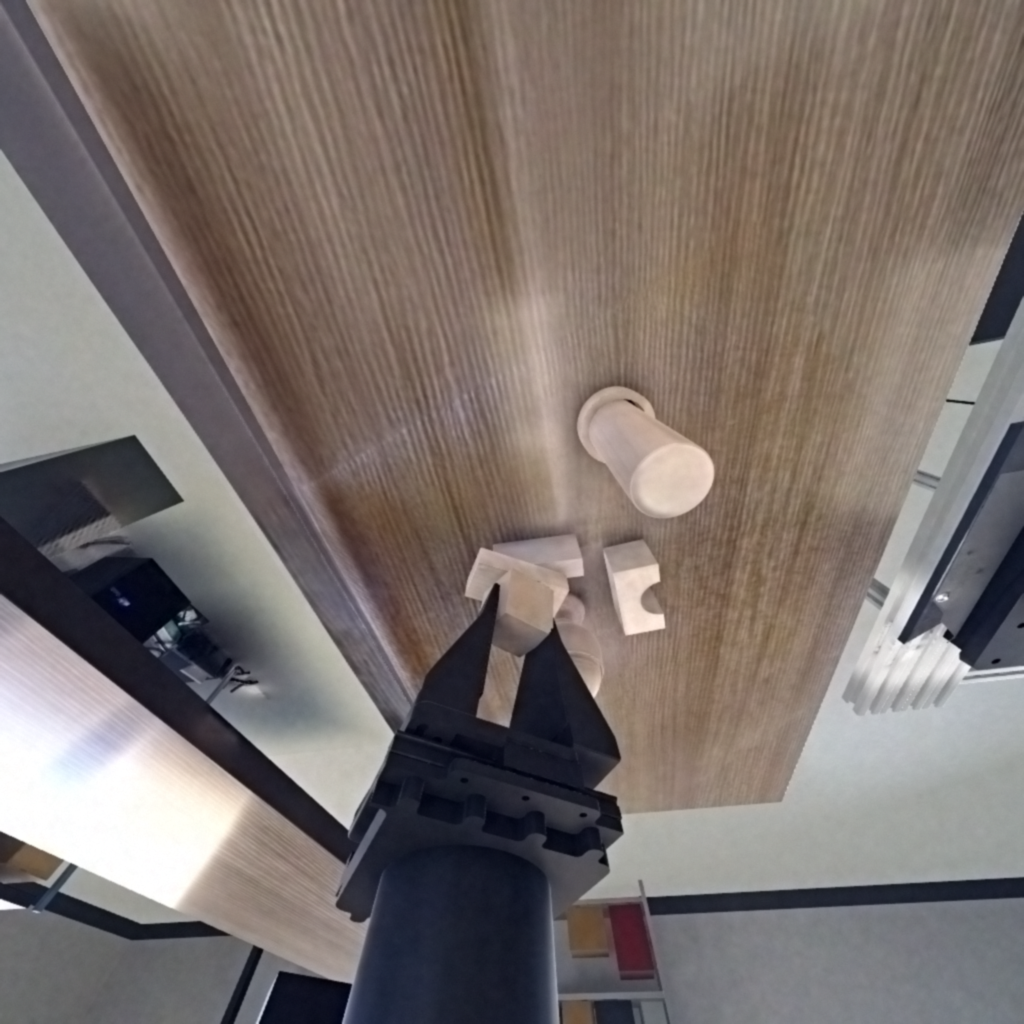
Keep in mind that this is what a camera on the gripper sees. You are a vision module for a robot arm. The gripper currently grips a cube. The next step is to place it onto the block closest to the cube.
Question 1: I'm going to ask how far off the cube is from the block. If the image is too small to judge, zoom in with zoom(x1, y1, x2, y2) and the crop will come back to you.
zoom(430, 440, 660, 670)
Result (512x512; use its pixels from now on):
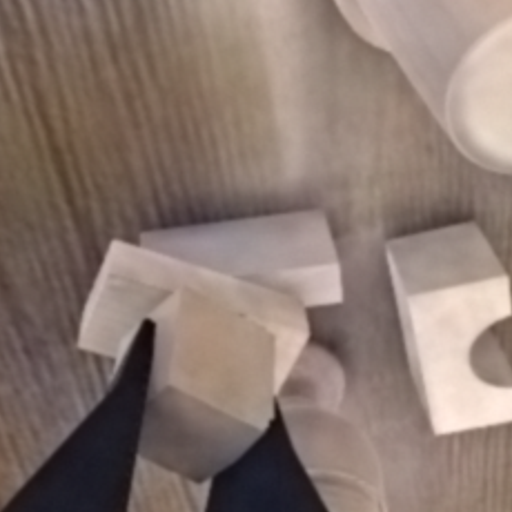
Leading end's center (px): x=196, y=336
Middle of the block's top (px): x=194, y=341
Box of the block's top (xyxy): [75, 271, 314, 404]
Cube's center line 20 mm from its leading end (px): x=187, y=399
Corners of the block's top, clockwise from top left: x=108, y=271, x=314, y=335, x=271, y=404, x=75, y=348
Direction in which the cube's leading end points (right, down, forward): [0.13, -0.57, 0.81]
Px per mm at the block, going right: 3.6

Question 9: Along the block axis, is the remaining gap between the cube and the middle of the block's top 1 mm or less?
No
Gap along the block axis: 9 mm
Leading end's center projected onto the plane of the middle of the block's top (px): x=196, y=315
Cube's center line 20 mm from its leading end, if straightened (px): x=197, y=394

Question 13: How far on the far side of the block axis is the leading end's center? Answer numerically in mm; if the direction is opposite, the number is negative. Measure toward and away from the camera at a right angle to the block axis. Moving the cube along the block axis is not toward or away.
-9

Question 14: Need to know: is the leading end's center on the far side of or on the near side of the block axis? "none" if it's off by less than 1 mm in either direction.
Near side

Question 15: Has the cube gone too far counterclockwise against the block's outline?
No

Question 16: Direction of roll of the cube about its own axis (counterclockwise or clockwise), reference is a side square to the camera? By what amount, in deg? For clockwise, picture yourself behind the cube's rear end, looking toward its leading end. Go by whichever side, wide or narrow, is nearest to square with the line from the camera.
Clockwise, 27.7°

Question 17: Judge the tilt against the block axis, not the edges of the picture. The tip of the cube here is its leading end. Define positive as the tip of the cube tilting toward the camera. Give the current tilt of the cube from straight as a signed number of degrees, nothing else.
6.3

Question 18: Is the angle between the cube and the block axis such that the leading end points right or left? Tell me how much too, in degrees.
Right, 7.1°

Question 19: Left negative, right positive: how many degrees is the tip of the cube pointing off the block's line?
7.1°

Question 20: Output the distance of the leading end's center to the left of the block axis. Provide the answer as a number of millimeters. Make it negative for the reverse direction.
-1
